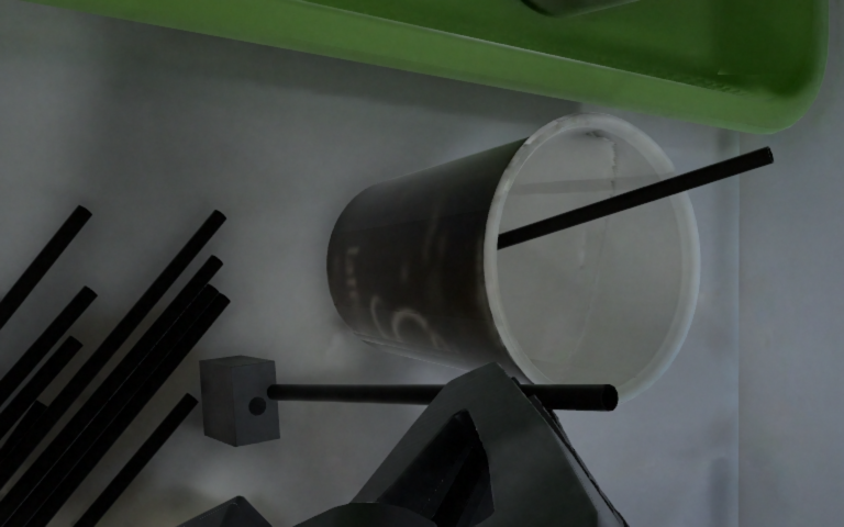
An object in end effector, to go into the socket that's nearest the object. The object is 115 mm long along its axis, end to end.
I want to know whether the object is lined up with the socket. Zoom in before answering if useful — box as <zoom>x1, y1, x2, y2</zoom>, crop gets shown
<zoom>230, 330, 340, 440</zoom>
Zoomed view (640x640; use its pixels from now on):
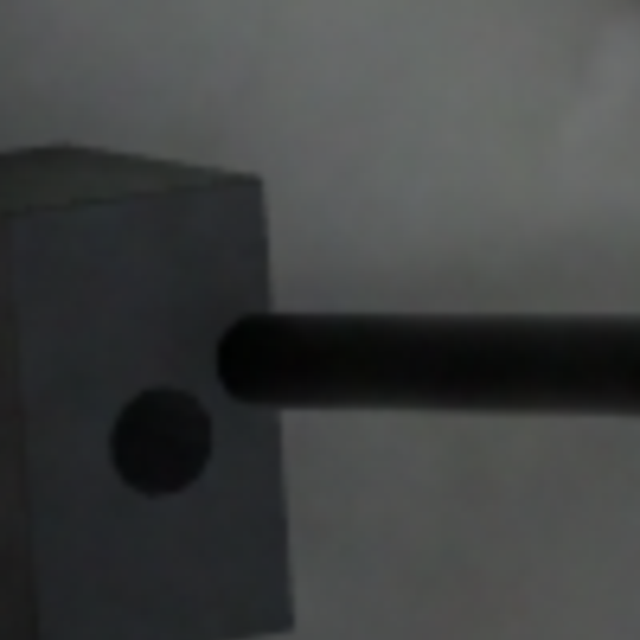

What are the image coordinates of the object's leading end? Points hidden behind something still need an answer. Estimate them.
[258, 359]

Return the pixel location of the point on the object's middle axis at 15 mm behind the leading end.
[421, 362]

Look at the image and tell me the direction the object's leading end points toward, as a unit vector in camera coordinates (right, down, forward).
[-0.59, 0.11, 0.80]

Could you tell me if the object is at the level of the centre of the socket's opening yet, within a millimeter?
yes

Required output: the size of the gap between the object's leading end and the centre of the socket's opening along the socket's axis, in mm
0

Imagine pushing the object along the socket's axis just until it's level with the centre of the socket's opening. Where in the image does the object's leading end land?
[256, 359]

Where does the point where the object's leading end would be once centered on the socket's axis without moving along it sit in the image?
[164, 442]

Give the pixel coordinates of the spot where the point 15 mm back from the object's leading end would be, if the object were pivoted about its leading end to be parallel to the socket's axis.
[408, 395]

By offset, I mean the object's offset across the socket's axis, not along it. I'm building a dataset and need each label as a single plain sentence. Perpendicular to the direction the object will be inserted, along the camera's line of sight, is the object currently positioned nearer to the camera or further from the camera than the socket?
It is positioned further from the camera.

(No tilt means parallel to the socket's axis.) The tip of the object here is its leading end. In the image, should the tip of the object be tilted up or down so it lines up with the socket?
up

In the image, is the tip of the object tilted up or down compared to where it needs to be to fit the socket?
down
